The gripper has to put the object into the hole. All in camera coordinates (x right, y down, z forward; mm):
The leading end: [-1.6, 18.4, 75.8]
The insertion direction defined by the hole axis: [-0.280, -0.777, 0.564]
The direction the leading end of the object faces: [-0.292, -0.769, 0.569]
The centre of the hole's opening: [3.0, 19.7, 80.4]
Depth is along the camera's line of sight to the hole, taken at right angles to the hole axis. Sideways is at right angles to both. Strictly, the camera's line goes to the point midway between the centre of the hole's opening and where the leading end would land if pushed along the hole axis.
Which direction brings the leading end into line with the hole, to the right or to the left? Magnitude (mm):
right, 4.2 mm
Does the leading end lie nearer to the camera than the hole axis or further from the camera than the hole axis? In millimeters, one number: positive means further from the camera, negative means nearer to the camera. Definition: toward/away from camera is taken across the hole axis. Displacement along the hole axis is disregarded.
-5.1
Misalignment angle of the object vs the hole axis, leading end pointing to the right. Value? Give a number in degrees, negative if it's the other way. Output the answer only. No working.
-1
